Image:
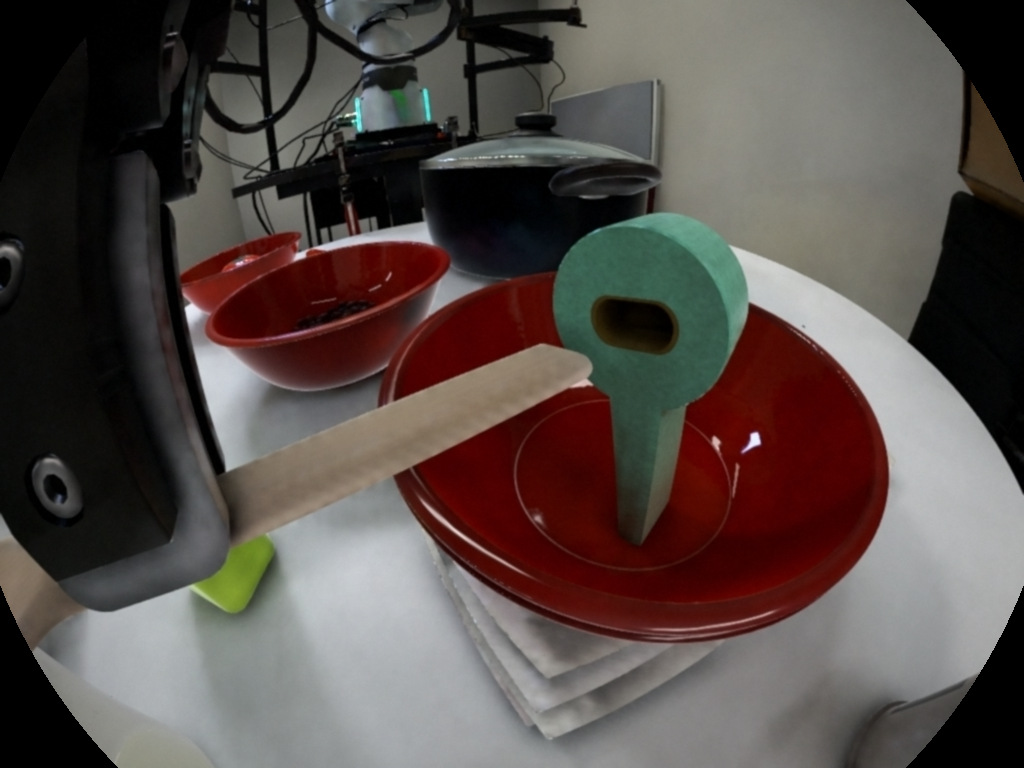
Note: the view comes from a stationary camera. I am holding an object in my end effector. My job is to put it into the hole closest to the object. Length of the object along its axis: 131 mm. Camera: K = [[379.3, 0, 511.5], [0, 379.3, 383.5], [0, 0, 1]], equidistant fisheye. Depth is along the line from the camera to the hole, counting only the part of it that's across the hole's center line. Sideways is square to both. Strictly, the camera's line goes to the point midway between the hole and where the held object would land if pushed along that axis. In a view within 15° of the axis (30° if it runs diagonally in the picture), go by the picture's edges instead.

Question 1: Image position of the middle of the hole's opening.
(632, 324)
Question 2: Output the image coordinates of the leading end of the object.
(565, 359)
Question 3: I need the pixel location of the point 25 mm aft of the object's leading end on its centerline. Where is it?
(445, 411)
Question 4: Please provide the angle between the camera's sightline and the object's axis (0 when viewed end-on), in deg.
44.8
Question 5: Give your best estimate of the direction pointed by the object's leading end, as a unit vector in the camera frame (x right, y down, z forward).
[0.74, -0.32, 0.59]
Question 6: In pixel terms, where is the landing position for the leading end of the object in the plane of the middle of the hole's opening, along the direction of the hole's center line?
(620, 317)
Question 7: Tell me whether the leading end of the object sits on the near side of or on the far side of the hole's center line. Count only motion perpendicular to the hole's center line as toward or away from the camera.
Far side
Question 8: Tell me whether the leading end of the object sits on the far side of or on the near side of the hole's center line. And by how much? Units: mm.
1 mm to the far side
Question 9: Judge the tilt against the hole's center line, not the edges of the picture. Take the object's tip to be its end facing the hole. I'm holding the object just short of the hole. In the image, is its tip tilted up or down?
Down
